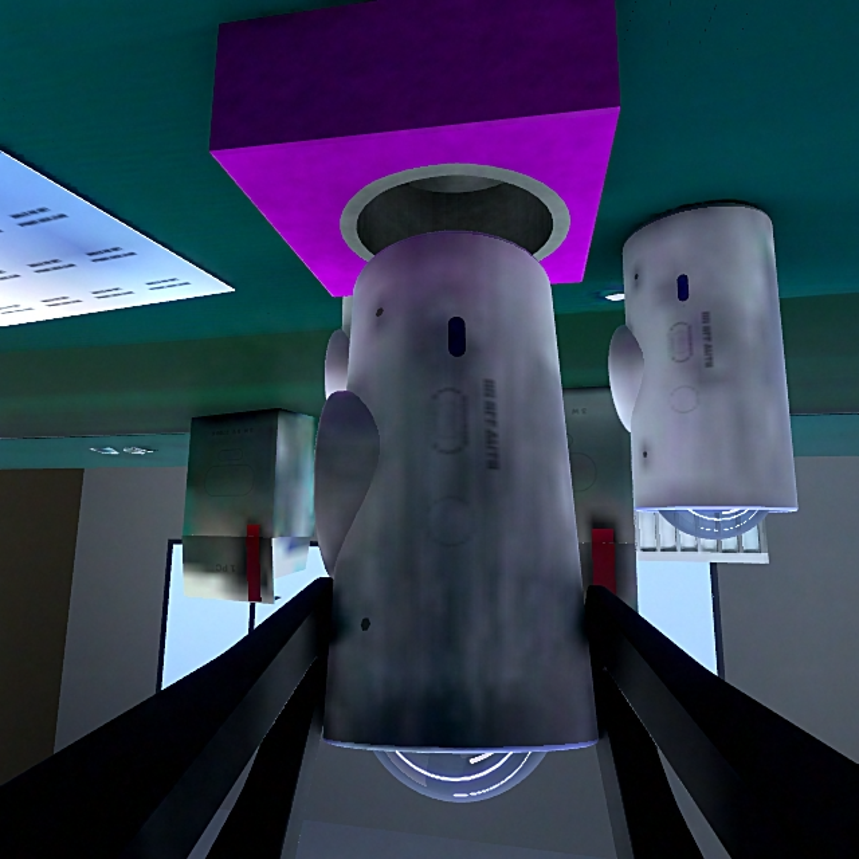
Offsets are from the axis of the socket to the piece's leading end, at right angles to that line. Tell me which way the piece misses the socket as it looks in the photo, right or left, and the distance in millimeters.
Left, 0.6 millimeters
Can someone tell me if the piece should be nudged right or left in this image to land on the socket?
It should be nudged right.
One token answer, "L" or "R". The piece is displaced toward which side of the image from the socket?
L
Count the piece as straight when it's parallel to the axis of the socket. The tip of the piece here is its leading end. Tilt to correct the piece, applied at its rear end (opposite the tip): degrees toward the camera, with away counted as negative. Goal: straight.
-15°
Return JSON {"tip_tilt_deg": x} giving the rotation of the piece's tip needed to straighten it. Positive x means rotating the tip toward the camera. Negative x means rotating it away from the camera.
{"tip_tilt_deg": 15}
